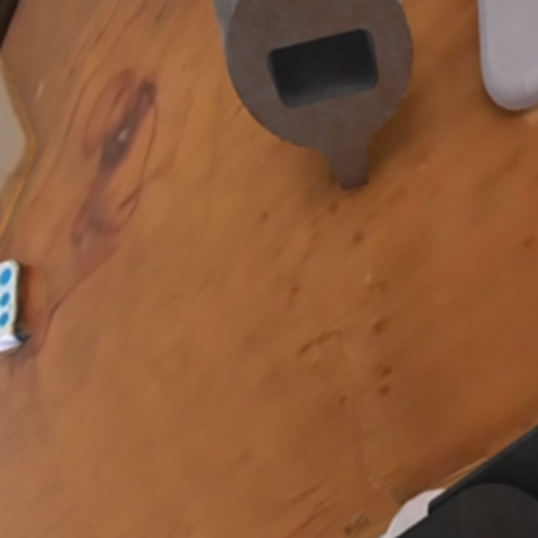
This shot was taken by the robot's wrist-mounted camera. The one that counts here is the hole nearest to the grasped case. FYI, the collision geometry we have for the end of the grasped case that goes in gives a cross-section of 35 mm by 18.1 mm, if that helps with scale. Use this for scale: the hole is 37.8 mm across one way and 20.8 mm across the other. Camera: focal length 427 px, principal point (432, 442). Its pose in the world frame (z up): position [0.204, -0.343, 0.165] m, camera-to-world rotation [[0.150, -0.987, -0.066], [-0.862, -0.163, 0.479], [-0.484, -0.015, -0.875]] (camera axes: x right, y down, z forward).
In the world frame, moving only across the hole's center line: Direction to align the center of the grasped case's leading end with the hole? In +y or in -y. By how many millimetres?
-y, 6 mm
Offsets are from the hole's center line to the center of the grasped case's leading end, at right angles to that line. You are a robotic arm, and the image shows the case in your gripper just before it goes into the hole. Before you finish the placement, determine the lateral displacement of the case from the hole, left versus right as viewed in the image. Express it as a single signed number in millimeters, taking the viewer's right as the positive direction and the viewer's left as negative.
-8 mm
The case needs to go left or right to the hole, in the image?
Right
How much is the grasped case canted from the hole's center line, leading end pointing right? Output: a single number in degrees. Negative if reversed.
-15
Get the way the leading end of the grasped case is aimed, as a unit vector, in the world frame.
[0.67, 0.74, -0.09]
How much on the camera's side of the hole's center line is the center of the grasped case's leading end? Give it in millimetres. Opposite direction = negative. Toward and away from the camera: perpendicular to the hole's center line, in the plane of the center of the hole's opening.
0
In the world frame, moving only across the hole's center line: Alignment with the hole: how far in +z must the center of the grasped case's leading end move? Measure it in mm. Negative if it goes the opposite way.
-4
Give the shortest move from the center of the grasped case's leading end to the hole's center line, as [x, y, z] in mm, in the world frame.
[3.1, -5.9, -3.8]
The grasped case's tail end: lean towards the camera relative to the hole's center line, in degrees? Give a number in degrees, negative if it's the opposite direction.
15
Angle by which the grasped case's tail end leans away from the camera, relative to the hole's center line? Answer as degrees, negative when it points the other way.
-15
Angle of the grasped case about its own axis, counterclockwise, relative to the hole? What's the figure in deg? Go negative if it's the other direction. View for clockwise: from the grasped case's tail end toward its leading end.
-27
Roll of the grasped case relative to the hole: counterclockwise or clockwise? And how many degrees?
Clockwise, 27°
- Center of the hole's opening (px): (325, 70)
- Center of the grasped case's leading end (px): (416, 502)
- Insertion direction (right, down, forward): [-0.26, -0.95, 0.16]
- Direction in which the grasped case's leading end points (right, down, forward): [-0.49, -0.78, 0.38]
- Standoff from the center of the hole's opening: 156 mm
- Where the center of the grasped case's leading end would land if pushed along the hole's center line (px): (304, 75)
